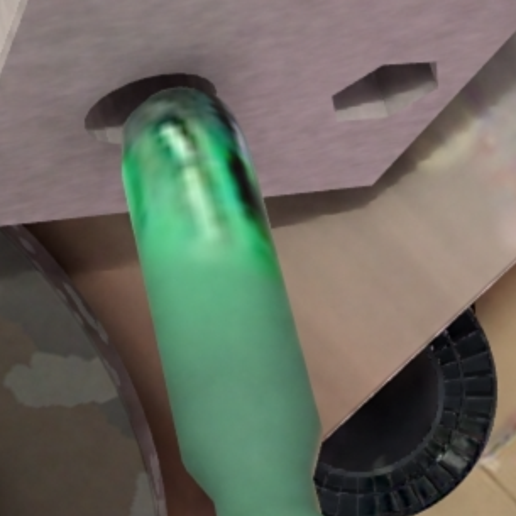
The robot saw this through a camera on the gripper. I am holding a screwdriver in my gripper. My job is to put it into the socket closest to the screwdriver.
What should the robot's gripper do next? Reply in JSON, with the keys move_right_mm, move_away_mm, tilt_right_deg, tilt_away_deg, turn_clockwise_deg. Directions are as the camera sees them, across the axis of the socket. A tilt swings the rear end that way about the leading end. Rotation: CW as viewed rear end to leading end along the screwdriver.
{"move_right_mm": -2.6, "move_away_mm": 2.9, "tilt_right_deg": 3, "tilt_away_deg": 19, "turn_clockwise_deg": 0}
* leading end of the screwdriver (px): (176, 118)
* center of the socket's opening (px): (151, 109)
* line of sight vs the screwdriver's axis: 47°
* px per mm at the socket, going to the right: 8.1
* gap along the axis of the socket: 3 mm
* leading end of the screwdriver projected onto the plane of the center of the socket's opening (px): (168, 93)
